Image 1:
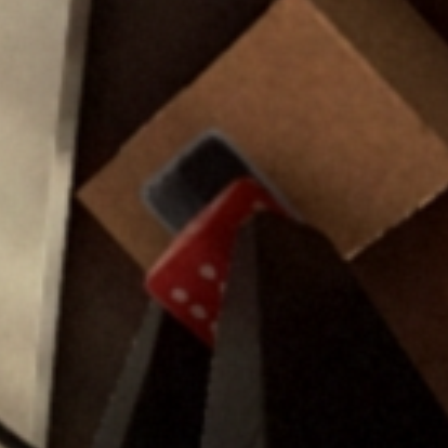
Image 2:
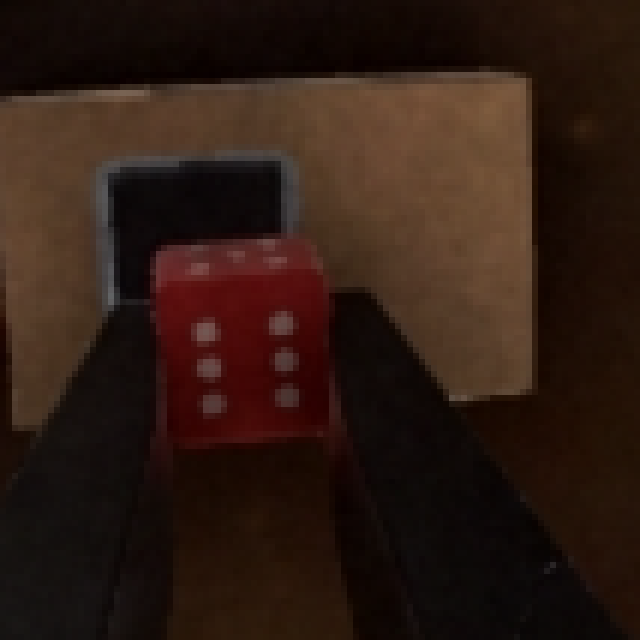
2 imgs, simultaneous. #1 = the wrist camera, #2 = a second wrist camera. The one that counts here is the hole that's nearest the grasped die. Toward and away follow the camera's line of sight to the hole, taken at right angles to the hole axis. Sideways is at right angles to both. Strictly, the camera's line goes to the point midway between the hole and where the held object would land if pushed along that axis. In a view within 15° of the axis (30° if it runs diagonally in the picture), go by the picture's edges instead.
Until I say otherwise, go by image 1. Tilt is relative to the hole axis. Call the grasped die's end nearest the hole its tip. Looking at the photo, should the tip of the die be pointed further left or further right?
It should be pointed further right.

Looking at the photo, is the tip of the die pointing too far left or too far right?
It's pointing too far left.

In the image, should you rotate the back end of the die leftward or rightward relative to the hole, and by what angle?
Leftward, 4.6°

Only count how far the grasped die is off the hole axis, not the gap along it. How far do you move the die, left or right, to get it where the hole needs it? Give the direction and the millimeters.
5.5 mm left
